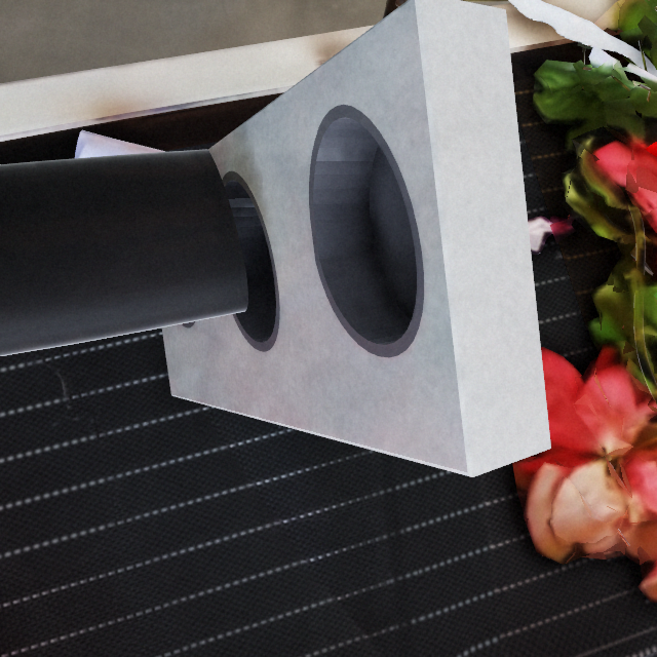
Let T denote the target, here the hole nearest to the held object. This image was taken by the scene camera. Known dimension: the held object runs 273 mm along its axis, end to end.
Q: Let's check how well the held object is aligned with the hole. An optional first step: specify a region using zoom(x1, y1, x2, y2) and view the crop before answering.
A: zoom(30, 70, 420, 460)
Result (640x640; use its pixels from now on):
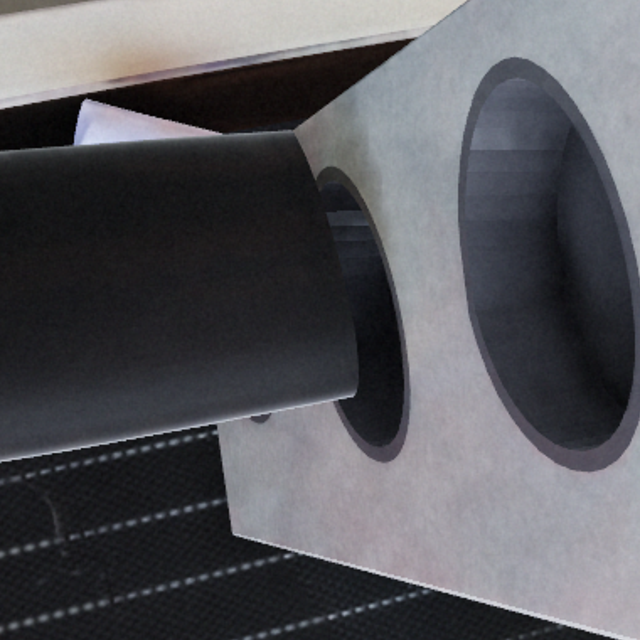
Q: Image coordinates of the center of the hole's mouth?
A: (352, 314)
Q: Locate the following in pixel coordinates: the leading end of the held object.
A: (326, 263)
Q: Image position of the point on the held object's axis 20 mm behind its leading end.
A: (198, 281)
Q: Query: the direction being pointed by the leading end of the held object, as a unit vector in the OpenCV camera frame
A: [0.94, -0.18, 0.29]
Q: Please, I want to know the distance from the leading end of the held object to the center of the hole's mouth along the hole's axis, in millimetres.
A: 5
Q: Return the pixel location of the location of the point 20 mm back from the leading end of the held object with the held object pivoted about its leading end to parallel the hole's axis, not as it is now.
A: (202, 270)
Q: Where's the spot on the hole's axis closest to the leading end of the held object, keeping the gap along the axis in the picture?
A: (326, 316)
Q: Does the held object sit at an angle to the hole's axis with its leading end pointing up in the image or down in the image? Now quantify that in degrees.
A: 4 deg up
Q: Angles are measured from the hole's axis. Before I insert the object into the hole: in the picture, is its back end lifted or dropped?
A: Dropped
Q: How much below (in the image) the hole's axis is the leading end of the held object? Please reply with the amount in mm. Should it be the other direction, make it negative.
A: -8
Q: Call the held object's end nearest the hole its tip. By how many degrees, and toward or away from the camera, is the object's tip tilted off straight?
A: 14 degrees, toward the camera.
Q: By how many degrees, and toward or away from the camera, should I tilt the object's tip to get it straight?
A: 14 degrees, away from the camera.
